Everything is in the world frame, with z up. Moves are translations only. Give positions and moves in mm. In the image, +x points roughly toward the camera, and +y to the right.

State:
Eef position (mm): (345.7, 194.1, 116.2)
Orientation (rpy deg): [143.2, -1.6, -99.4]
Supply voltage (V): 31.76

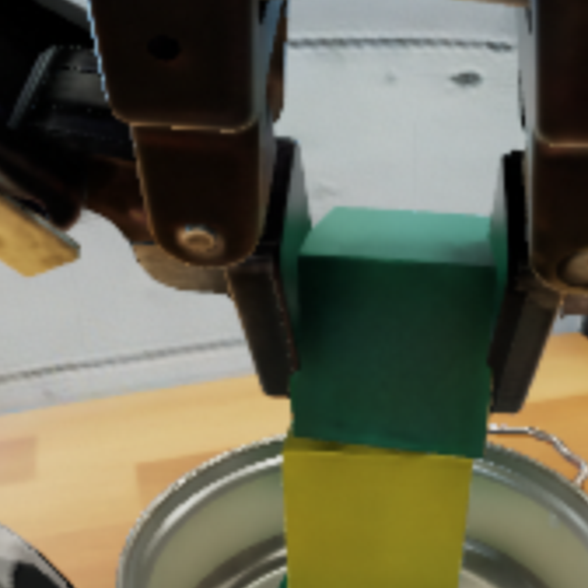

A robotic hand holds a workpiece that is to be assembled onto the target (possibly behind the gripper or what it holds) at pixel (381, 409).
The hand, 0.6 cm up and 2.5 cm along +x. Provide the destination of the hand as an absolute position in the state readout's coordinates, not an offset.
(370.7, 194.1, 122.2)
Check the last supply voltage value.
31.76 V
